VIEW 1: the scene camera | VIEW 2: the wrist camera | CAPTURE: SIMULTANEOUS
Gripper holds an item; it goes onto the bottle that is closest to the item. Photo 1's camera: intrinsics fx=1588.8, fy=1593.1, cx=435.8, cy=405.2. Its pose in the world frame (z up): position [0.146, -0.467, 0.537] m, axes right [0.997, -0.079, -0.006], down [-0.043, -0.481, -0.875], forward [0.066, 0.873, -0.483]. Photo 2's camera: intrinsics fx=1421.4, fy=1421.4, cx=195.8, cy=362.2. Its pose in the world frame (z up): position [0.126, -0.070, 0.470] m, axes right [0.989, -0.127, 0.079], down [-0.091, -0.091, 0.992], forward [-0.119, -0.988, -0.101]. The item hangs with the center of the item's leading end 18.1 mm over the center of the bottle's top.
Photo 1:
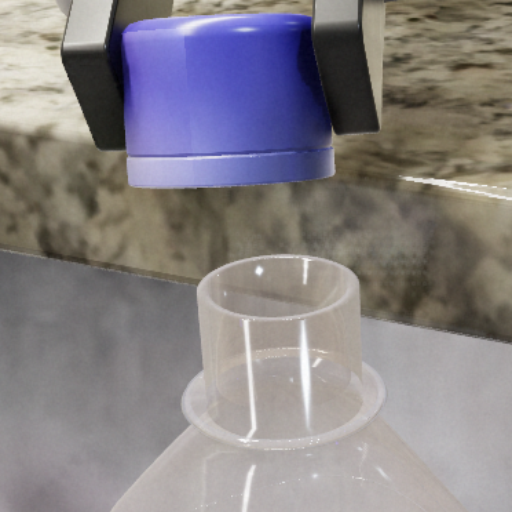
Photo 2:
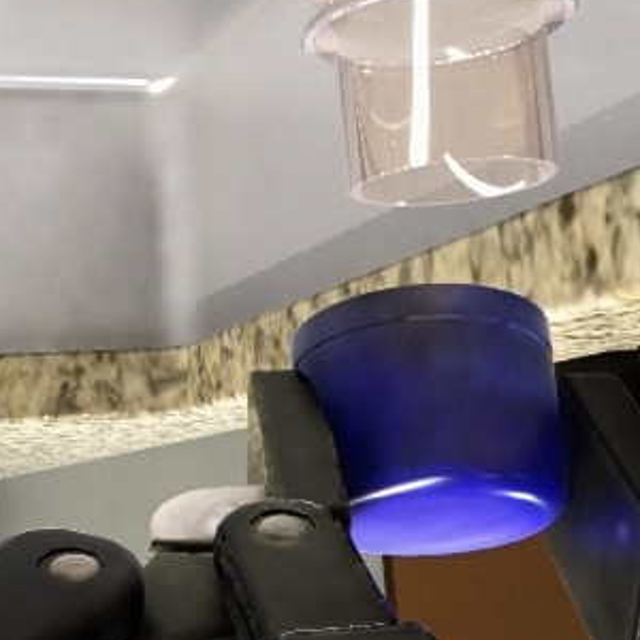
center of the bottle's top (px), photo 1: (278,286)
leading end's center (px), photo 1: (232,180)
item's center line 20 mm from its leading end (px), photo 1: (223,42)
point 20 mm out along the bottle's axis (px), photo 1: (271,164)
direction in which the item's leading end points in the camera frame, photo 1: [0.04, 0.98, 0.20]
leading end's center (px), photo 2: (418,337)
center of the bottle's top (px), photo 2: (453,182)
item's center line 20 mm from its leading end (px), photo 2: (432,497)
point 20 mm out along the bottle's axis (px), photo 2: (469,348)
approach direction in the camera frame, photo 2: [-0.08, -0.99, 0.10]
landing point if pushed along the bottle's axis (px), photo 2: (404,189)
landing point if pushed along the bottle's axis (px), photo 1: (240,291)
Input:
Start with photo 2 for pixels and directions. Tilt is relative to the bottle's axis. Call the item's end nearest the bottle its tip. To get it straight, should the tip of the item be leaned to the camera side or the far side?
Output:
Lean it 17° to the camera side.
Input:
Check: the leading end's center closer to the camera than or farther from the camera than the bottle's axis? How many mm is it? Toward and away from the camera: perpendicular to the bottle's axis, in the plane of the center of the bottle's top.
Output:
farther, 1 mm
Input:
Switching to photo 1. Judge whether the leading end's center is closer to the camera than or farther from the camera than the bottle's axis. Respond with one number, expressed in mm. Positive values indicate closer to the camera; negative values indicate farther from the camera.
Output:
1
